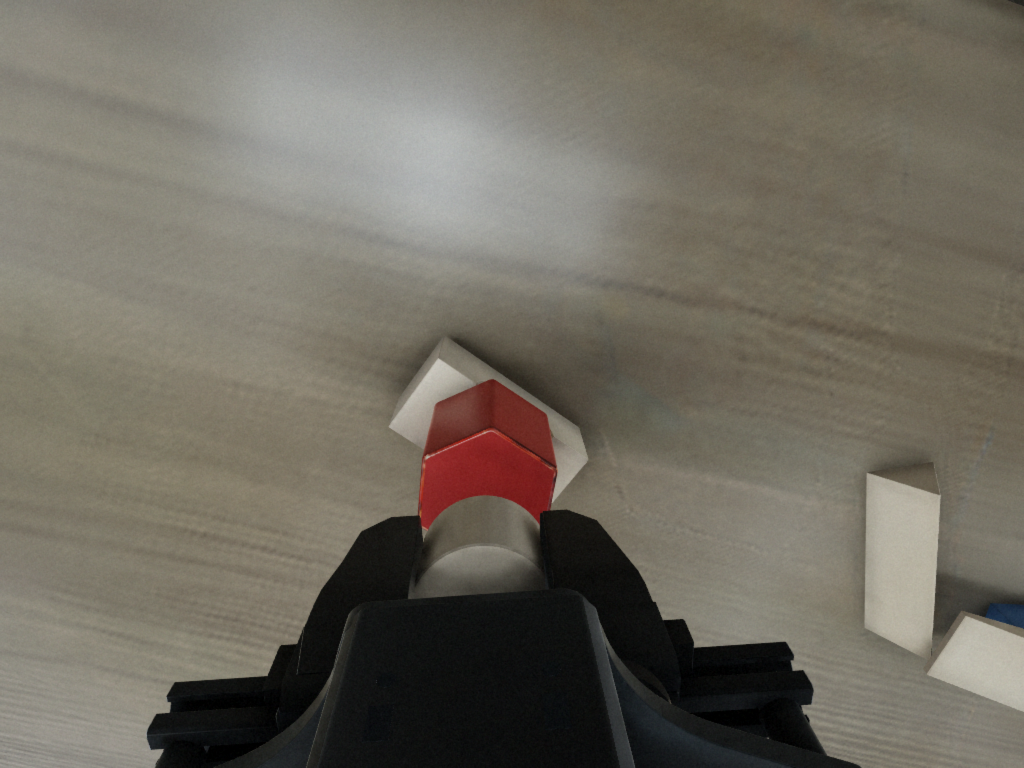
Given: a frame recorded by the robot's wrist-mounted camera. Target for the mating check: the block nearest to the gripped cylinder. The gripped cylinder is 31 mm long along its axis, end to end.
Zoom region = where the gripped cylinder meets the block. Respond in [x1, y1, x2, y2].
[320, 350, 680, 710]
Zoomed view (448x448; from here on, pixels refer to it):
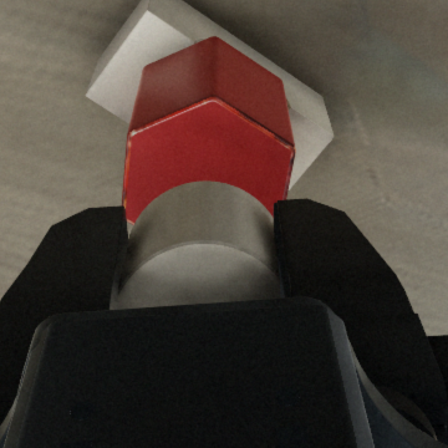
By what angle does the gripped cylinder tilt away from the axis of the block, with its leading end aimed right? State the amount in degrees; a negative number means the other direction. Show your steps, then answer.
Leading end at (205, 255)
10 mm back along its center line: (205, 277)
If it were straight, that would be at (204, 288)
The difference has a component of 0.1 px right
At about 5.75 px/mm, that's 0.1 / 5.75 = 0.0 mm
Its rear end leans asin(0.0 / 10) = 0° that way
Answer: 0
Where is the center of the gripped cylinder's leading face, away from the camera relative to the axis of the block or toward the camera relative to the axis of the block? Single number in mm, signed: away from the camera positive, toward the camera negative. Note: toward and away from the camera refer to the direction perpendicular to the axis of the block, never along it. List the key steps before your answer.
Leading end at (205, 255), block at (207, 184)
Gap along the axis ≈ 31.9 mm
Pushed straight on, it lands at (207, 172)
Its miss has a component of 11.5 px toward the camera
Scale that way ≈ 4.01 px/mm
Offset = 11.5 / 4.01 = 2.9 mm
Answer: -2.9
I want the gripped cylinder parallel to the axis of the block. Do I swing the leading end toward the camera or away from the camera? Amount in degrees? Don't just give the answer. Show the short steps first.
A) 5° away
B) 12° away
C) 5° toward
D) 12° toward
If it were straight, the gripped cylinder would be seen about 34° from end-on
It's seen about 22° from end-on
Its rear end leans 34 - 22 = 12° toward the camera, so its leading end points away from the camera
Answer: D
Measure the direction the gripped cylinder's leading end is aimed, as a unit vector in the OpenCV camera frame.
[-0.03, -0.13, 0.99]
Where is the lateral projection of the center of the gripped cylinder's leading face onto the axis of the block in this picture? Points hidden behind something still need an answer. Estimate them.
(205, 268)
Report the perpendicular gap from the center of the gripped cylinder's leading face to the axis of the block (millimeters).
2.9
